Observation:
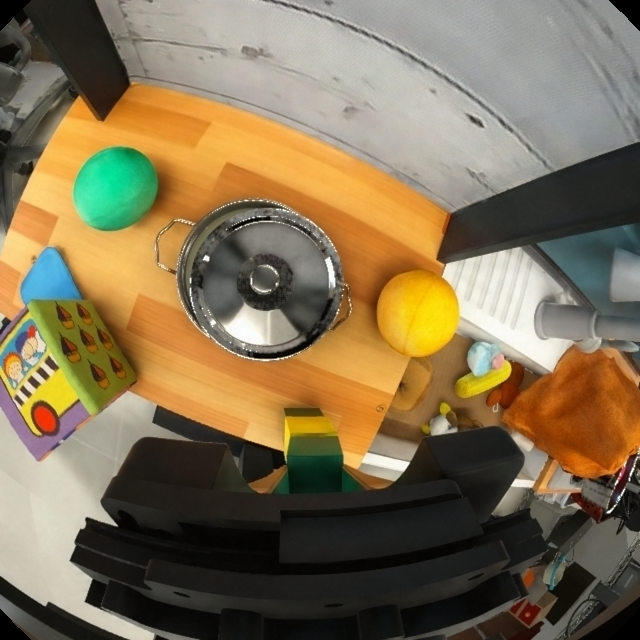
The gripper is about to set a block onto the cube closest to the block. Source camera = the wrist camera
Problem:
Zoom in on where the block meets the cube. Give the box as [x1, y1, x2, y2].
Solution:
[280, 410, 380, 510]
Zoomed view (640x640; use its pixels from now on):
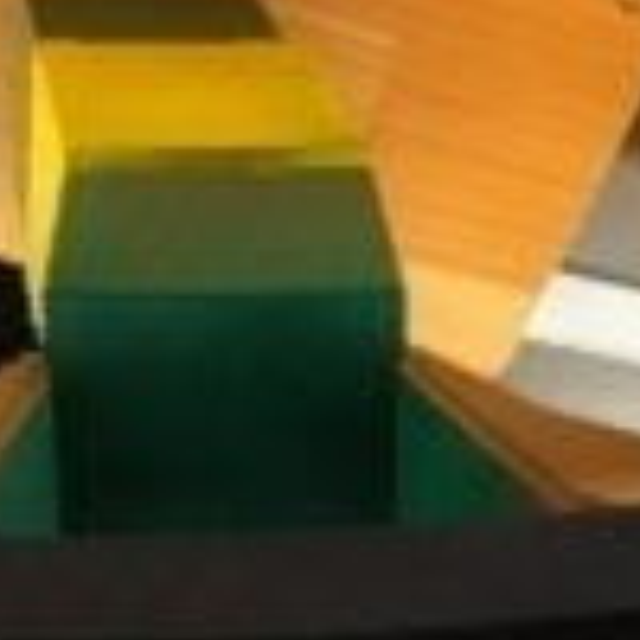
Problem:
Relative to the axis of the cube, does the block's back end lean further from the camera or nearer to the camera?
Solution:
Nearer
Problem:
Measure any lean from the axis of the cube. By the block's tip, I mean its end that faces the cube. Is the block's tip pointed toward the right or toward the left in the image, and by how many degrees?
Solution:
Toward the right, 7°
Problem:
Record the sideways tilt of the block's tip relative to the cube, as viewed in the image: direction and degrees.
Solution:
Right, 7°
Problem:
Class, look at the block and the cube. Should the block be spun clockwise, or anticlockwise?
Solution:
clockwise
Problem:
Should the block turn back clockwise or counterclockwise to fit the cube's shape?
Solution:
clockwise
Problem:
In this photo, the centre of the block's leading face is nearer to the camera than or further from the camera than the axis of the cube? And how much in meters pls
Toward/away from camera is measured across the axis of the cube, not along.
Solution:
0.0001 m nearer
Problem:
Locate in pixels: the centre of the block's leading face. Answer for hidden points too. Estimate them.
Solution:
[218, 303]
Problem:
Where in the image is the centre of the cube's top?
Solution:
[210, 283]
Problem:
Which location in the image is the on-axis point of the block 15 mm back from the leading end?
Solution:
[222, 374]
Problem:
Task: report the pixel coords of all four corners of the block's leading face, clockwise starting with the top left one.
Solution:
[61, 164], [375, 162], [369, 430], [69, 432]
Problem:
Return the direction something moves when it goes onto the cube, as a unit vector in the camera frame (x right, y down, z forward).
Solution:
[-0.20, -0.06, 0.98]
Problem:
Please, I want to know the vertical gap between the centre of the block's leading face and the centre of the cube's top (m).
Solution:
0.0043
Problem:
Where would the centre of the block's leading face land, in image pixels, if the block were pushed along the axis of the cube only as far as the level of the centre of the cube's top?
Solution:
[210, 282]
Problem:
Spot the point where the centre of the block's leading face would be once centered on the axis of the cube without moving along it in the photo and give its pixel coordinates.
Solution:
[218, 304]
